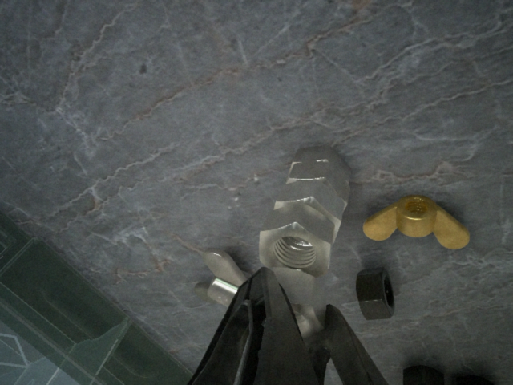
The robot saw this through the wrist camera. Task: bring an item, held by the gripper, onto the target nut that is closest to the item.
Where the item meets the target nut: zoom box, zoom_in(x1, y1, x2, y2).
zoom_in(210, 210, 380, 380)
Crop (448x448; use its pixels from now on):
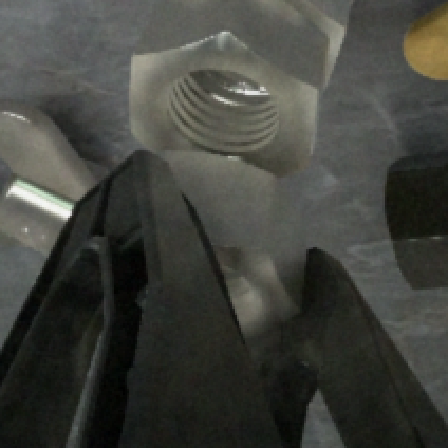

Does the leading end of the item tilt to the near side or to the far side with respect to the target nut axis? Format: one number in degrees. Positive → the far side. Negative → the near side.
-9

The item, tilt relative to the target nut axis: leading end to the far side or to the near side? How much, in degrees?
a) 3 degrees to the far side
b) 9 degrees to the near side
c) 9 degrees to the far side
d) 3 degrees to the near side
b

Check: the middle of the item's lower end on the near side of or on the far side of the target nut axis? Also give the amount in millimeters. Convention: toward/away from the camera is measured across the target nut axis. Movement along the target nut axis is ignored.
Far side, 11 mm

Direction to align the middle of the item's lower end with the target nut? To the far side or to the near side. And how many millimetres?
Near side, 11 mm

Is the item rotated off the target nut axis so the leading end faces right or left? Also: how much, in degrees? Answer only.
Left, 5 degrees

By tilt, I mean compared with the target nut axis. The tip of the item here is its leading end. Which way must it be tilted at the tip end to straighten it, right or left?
right

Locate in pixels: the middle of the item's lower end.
[206, 204]

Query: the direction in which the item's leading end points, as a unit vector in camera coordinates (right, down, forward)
[0.19, -0.70, 0.69]

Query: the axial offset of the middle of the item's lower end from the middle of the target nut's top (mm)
4 mm

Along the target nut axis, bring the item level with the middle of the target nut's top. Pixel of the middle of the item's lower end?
[212, 184]
